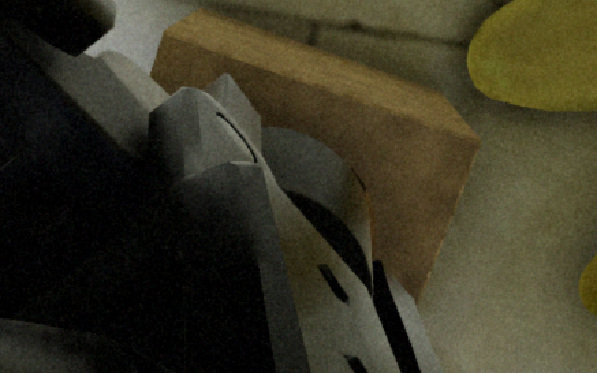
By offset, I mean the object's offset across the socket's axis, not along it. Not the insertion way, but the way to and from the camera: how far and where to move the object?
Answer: 7 mm farther from the camera
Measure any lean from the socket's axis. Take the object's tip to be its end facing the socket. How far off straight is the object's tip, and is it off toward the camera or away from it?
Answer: 5°, toward the camera
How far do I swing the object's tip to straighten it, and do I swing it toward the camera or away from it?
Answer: 5°, away from the camera
